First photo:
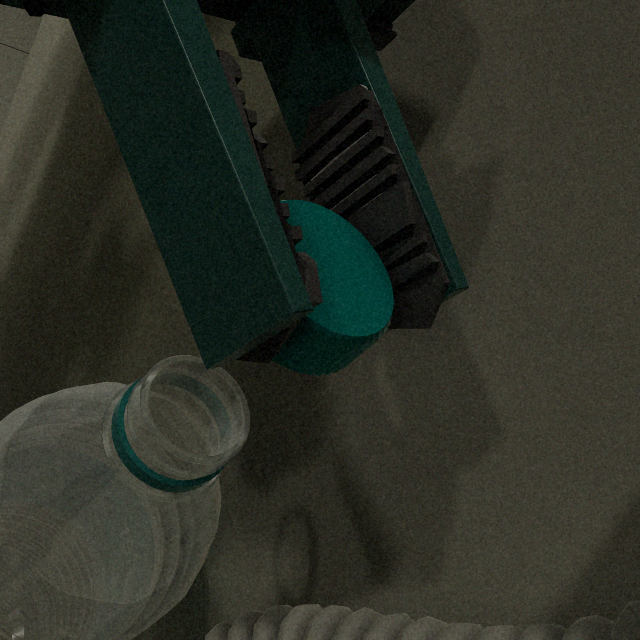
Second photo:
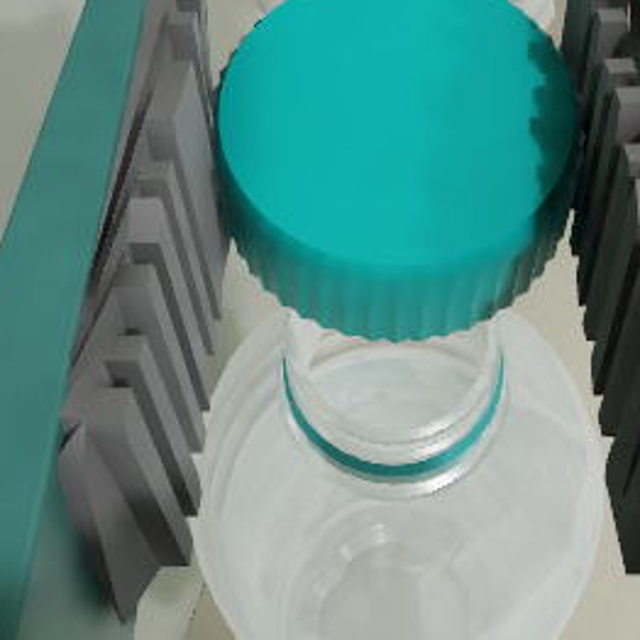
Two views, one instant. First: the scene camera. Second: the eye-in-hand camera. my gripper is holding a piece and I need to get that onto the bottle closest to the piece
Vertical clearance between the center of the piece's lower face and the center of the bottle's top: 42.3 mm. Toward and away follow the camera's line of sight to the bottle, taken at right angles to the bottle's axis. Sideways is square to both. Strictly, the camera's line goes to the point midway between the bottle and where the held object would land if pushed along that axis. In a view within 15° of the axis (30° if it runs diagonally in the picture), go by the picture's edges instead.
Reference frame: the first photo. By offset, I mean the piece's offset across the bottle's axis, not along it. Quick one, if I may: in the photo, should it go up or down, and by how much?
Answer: Down, 1.8 mm
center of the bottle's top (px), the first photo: (199, 405)
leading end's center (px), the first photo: (293, 300)
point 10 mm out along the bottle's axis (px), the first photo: (219, 386)
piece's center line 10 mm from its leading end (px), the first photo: (323, 271)
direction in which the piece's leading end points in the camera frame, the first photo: [-0.57, 0.51, 0.64]
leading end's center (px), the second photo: (396, 176)
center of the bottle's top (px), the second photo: (392, 330)
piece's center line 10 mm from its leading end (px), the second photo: (396, 115)
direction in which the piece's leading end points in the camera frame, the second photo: [0.02, 0.57, 0.82]
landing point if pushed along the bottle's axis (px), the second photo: (397, 343)
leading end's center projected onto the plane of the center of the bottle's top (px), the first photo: (194, 399)
